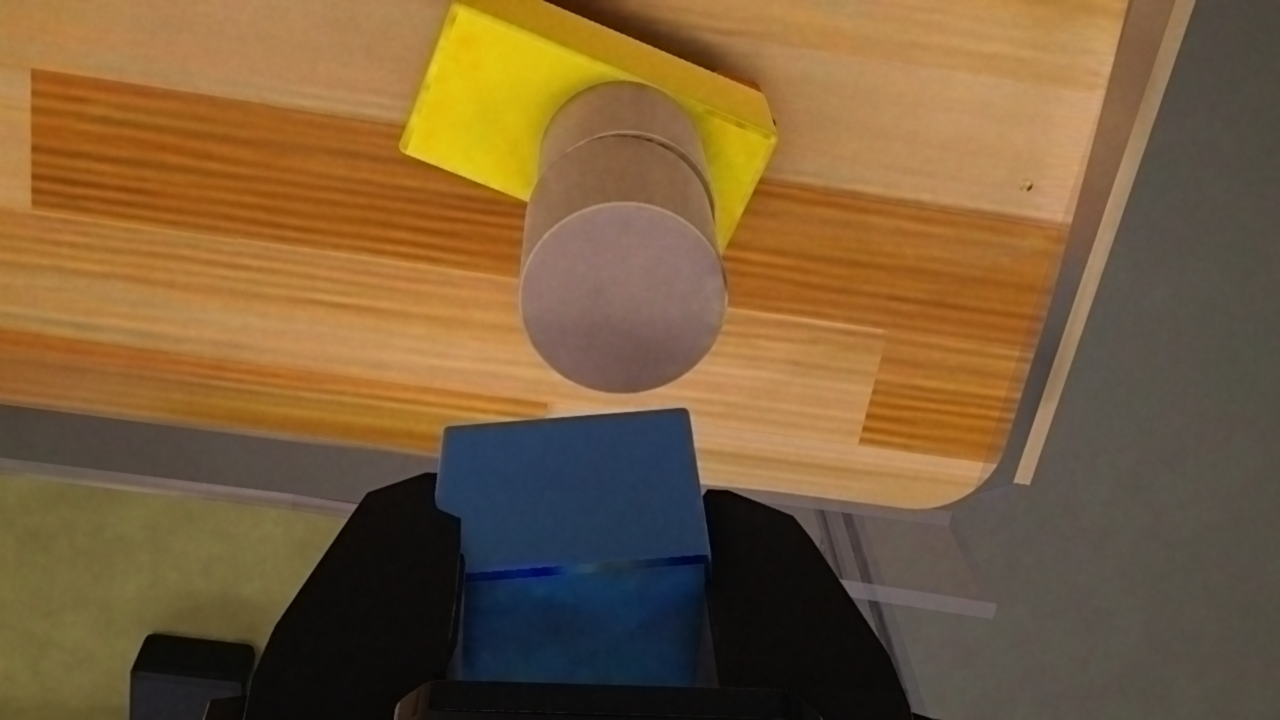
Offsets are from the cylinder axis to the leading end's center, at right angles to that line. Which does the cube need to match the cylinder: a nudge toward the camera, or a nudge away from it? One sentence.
It needs a nudge toward the camera.
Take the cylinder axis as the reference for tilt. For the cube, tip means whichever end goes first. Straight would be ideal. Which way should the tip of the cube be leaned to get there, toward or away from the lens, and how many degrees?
Away from the lens, 5°
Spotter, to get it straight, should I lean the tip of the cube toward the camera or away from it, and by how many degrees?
Away from the camera, 5°
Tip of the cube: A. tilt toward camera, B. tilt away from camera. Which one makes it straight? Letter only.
B
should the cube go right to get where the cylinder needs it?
yes
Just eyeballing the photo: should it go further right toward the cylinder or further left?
It should go further right.
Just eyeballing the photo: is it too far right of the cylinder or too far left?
It's too far left.
